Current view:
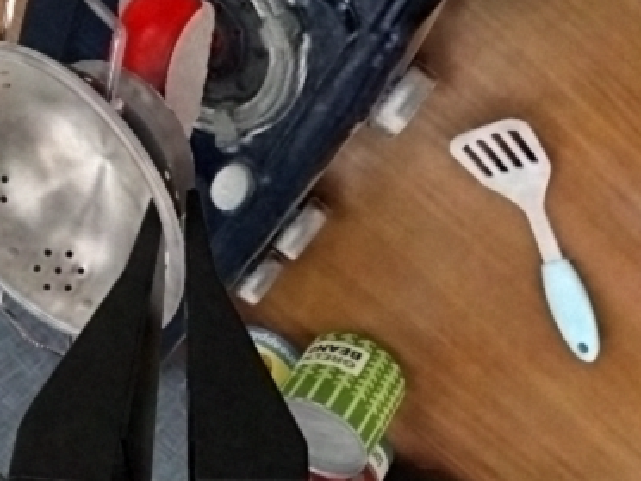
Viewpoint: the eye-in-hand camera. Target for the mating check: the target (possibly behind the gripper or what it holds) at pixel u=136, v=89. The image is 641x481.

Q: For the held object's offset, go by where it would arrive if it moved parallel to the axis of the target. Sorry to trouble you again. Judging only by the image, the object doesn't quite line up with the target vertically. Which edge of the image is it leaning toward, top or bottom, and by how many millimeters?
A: Bottom, 12 mm
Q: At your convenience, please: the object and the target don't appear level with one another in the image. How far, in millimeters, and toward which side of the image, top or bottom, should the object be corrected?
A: Toward the top, 12 mm
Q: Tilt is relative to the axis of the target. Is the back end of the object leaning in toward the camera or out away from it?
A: toward
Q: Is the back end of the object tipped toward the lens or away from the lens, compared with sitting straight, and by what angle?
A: Toward the lens, 4°
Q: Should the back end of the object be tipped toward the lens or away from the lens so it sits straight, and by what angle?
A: Away from the lens, 4°
